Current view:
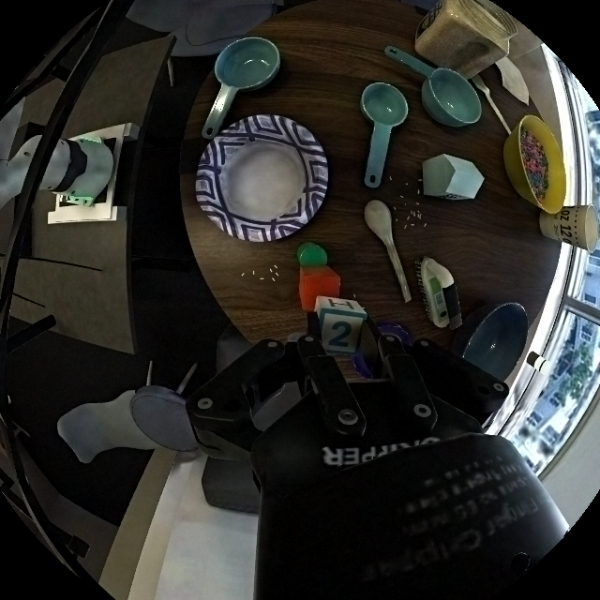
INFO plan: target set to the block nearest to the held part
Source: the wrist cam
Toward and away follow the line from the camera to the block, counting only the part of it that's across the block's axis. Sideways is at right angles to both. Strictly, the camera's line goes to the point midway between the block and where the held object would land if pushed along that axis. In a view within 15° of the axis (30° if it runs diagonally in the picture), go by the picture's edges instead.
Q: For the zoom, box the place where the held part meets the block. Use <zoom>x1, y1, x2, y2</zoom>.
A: <zoom>260, 240, 370, 350</zoom>
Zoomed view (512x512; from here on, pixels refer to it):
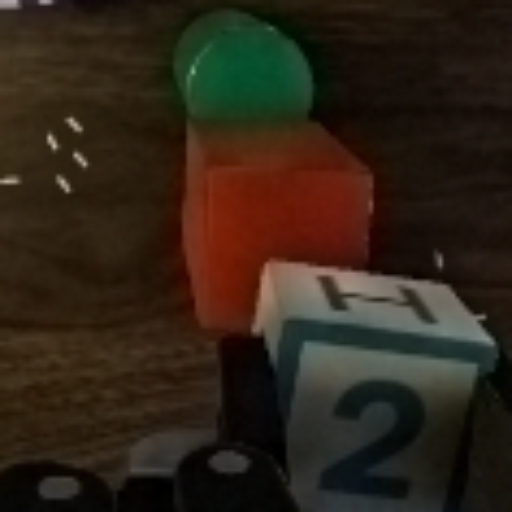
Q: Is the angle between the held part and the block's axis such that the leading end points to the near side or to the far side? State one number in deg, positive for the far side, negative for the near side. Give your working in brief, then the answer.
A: Leading end at (341, 360)
30 mm back along its center line: (373, 436)
If it were straight, that would be at (380, 438)
The difference has a component of 5.6 px to the near side
At about 6.44 px/mm, that's 5.6 / 6.44 = 0.9 mm
Its rear end leans asin(0.9 / 30) = 2° that way, so its leading end points to the far side
=> 2
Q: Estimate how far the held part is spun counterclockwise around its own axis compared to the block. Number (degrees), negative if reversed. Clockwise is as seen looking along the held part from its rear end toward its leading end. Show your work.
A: Across its leading end, its midline runs from (248, 349) to (430, 372)
Matched to the block, that would run from (247, 357) to (432, 363)
So it's rolled about 6° clockwise
=> -6
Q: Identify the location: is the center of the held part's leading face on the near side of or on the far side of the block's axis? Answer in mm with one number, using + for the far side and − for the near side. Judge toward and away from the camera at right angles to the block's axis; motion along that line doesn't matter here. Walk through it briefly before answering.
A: Leading end at (341, 360), block at (286, 252)
Gap along the axis ≈ 21.8 mm
Pushed straight on, it lands at (319, 317)
Its miss has a component of 73.3 px to the far side
Scale that way ≈ 5.34 px/mm
Offset = 73.3 / 5.34 = 13.7 mm
=> 13.7
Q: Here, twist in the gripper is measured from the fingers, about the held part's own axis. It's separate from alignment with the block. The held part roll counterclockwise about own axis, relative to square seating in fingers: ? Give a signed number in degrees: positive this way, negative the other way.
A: -6
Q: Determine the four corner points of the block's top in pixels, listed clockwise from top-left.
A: (206, 165), (376, 172), (361, 334), (198, 330)
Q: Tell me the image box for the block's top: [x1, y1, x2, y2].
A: [198, 165, 376, 334]
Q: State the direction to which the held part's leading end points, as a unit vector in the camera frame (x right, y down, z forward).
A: [-0.02, -0.28, 0.96]
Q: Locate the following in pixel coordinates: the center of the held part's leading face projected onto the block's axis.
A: (305, 288)
